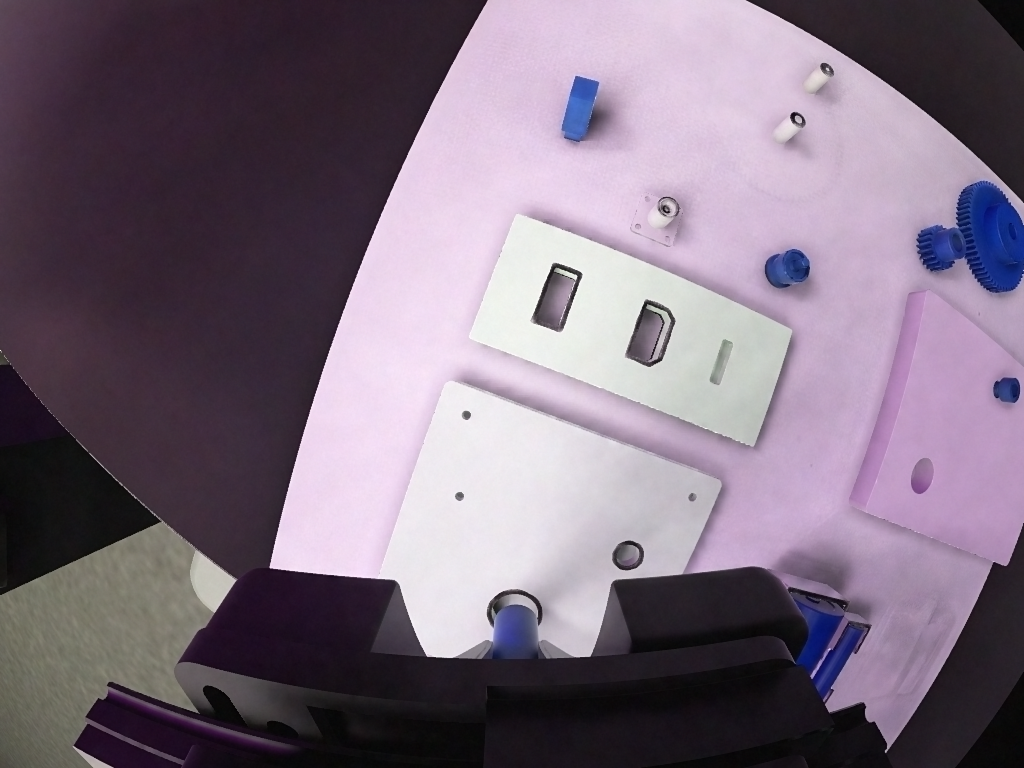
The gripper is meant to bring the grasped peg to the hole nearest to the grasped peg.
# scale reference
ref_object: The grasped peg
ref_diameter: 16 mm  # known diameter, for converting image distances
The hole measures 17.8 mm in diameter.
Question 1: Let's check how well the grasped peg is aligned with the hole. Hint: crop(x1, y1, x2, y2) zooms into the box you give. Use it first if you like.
crop(440, 550, 580, 690)
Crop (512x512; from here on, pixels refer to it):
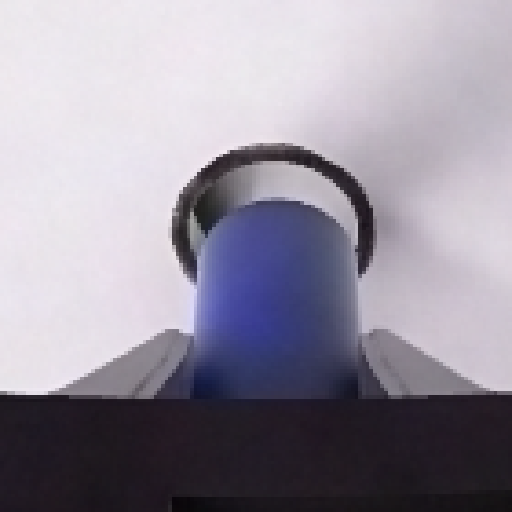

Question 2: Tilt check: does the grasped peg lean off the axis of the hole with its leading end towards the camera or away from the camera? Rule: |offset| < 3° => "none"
none

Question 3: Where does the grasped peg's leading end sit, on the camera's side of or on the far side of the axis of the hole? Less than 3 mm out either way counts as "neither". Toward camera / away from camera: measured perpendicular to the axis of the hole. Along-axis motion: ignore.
neither
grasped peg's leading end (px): (278, 264)
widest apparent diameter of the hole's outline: 171 px
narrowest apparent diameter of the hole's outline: 142 px
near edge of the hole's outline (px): (275, 161)
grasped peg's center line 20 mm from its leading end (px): (276, 366)
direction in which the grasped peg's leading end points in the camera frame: [0.01, -0.02, 1.00]
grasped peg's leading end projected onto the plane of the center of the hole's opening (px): (278, 218)
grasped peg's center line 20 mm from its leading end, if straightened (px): (275, 369)
